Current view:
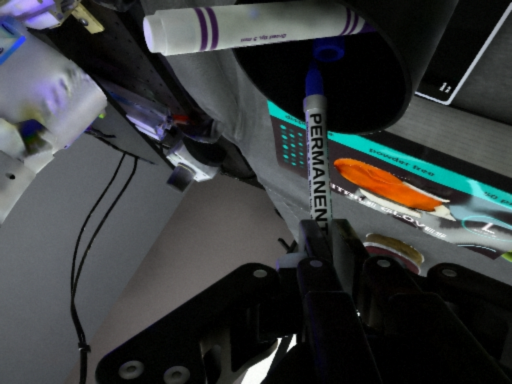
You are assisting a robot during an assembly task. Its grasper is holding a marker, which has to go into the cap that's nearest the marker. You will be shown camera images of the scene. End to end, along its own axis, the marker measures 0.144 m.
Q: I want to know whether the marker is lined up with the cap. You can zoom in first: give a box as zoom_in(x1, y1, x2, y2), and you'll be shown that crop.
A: zoom_in(270, 20, 370, 120)
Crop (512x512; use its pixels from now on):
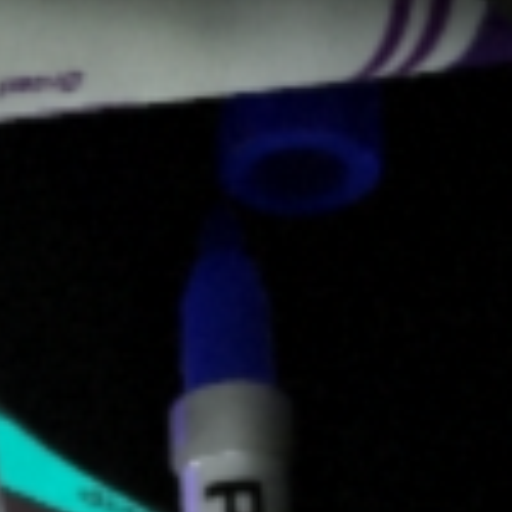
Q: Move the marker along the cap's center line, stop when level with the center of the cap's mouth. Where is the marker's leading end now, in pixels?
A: [221, 174]
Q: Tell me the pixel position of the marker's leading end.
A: [219, 205]
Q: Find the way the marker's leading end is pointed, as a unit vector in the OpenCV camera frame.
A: [0.00, -0.96, 0.29]
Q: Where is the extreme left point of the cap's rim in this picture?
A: [248, 175]
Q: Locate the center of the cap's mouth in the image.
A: [297, 175]
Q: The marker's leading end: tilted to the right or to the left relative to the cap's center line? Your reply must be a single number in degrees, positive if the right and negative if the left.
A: -5.5
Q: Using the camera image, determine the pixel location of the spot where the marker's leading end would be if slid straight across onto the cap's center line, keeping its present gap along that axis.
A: [296, 206]
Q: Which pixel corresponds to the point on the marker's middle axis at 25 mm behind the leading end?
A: [231, 431]
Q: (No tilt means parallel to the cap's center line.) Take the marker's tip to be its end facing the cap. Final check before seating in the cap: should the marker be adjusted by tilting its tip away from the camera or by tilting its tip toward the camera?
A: It should be adjusted by tilting its tip 6.0° toward the camera.
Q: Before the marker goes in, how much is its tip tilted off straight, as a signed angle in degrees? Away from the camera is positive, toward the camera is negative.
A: +6.0°
